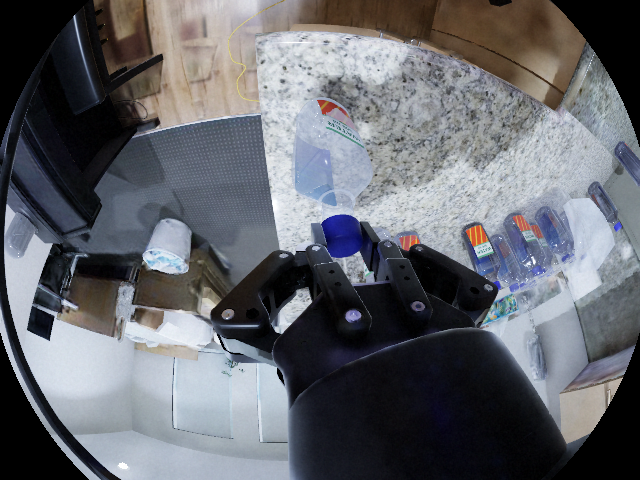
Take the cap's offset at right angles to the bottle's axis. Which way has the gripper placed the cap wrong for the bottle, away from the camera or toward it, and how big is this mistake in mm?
Away from the camera, 2.0 mm.

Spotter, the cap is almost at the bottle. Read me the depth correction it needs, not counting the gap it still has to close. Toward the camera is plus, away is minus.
+2.0 mm

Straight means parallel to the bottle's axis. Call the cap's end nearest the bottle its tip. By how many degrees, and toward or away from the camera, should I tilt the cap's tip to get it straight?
4 degrees, toward the camera.

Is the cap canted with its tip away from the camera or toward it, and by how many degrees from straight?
Tip away from the camera, 4°

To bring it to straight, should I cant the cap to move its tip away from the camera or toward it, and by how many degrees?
Tip toward the camera, 4°
